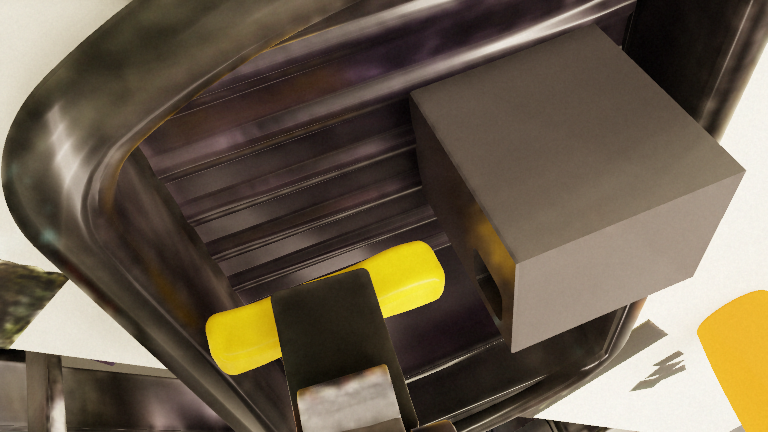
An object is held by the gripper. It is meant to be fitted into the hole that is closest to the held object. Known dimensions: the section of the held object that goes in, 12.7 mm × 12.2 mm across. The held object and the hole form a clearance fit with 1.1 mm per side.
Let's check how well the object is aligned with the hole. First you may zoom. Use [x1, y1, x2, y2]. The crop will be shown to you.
[300, 140, 540, 380]
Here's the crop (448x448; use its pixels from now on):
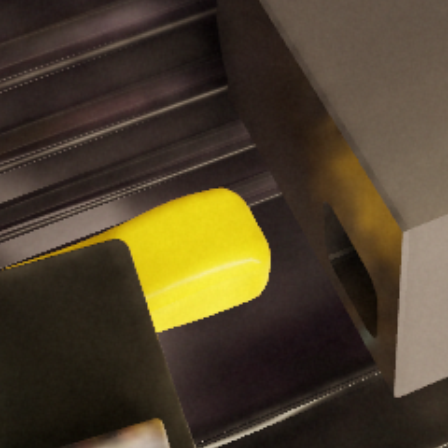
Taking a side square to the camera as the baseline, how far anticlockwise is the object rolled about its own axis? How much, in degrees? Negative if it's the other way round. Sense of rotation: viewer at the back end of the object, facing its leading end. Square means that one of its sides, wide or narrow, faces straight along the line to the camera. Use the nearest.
25
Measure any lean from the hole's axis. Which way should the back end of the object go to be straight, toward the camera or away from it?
Away from the camera, by 4°.
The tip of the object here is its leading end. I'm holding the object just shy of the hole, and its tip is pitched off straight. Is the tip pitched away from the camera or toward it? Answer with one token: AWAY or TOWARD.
AWAY
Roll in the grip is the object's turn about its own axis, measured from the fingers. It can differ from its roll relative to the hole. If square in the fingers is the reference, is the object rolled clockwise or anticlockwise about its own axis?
clockwise
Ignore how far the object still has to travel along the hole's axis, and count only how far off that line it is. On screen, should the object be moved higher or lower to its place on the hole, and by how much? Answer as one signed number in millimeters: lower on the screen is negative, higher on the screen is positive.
-8.1 mm
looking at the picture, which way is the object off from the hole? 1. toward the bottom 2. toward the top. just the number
2
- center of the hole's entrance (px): (350, 270)
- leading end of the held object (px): (258, 235)
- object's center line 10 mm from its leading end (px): (183, 263)
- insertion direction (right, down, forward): [0.93, -0.36, 0.10]
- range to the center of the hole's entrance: 14.1 cm
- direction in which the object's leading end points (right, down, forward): [0.93, -0.33, 0.16]
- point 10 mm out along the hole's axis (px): (274, 301)
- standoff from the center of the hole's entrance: 8.3 mm
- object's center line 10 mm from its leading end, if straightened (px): (183, 265)
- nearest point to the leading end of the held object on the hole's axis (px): (287, 296)
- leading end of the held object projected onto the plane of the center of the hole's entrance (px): (320, 210)
